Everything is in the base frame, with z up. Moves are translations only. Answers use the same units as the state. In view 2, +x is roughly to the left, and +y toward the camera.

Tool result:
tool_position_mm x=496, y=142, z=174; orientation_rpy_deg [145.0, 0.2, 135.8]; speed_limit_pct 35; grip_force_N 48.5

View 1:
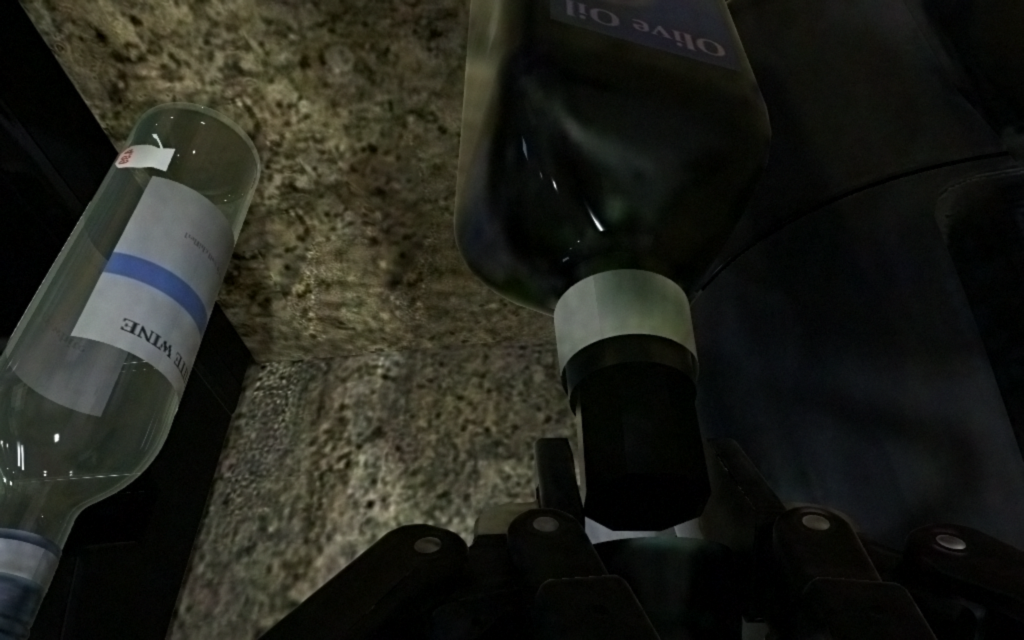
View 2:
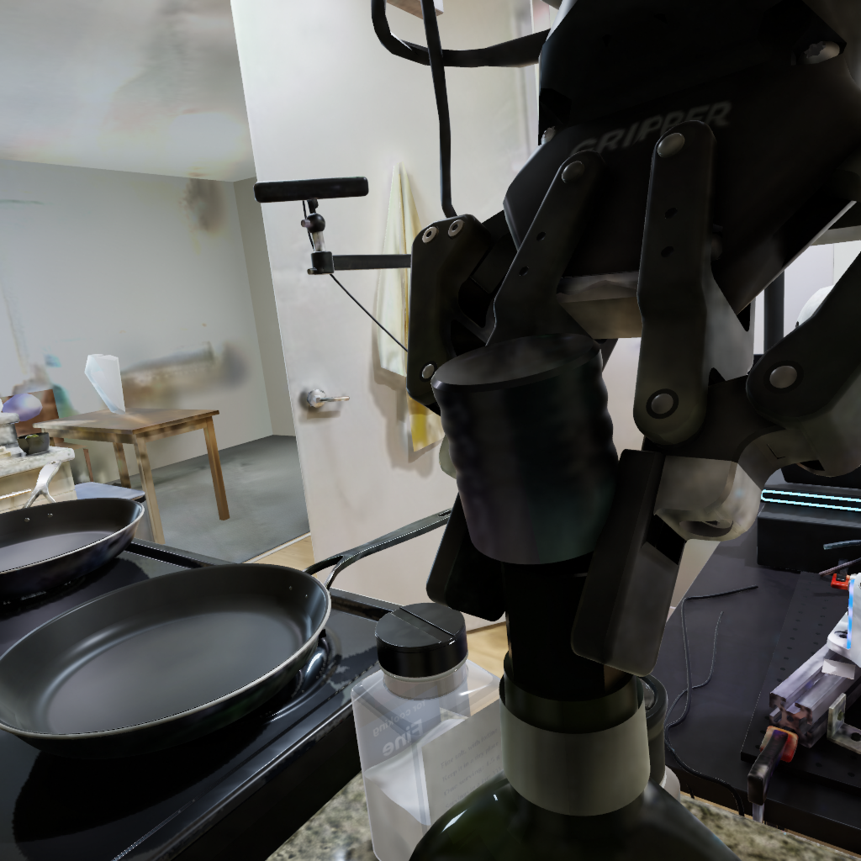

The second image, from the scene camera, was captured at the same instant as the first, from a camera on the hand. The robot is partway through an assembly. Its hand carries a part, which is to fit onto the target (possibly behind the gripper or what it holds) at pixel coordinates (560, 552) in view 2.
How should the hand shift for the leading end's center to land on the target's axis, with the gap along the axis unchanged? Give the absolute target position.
x=493, y=138, z=174
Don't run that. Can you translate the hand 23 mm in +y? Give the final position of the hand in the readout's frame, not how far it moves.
x=496, y=165, z=174
